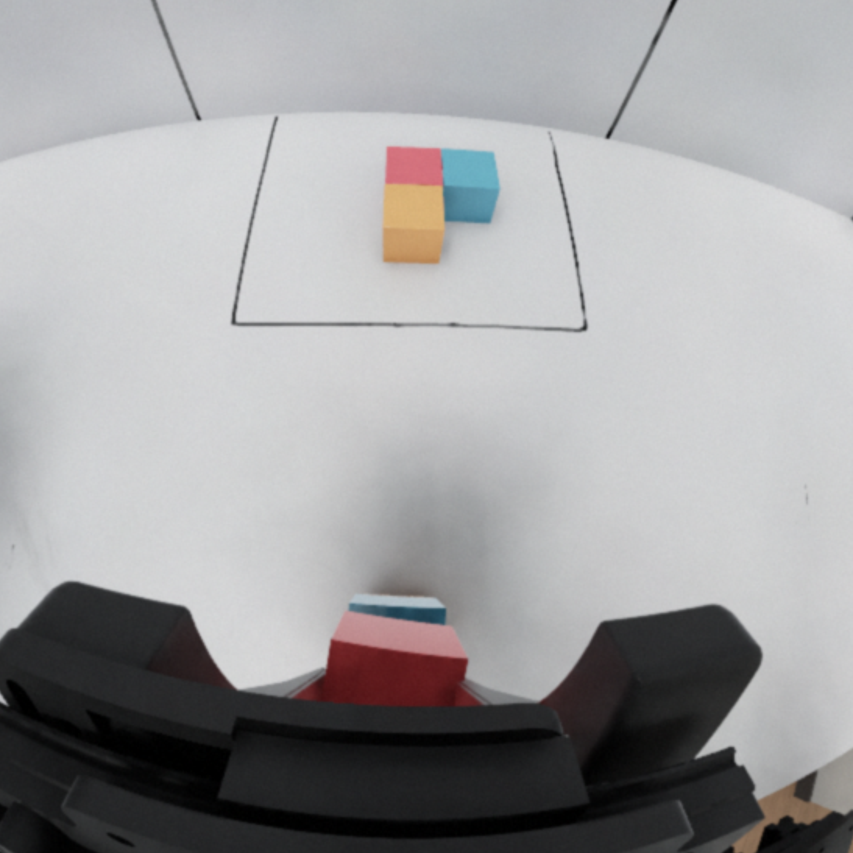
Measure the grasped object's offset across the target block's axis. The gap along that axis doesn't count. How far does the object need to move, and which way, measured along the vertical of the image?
2.0 mm toward the top
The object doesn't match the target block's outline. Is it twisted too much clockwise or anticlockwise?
clockwise
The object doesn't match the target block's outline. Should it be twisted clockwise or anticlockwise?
anticlockwise
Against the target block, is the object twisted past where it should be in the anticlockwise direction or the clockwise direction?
clockwise
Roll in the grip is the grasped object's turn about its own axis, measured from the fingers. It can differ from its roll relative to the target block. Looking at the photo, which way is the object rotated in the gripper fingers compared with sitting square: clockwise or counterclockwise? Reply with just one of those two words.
clockwise
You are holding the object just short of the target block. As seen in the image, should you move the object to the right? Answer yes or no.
Yes
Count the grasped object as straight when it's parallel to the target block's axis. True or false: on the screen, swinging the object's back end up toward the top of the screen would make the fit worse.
False
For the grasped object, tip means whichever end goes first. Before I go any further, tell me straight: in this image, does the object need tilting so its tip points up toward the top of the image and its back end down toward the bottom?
No
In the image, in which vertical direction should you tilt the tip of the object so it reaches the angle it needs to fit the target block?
Down
